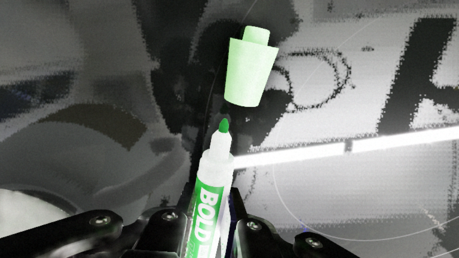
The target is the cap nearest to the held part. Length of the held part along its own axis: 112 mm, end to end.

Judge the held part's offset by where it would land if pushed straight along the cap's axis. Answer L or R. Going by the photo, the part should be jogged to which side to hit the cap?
R
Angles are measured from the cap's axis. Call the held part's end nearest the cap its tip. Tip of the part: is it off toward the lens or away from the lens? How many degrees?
Away from the lens, 4°
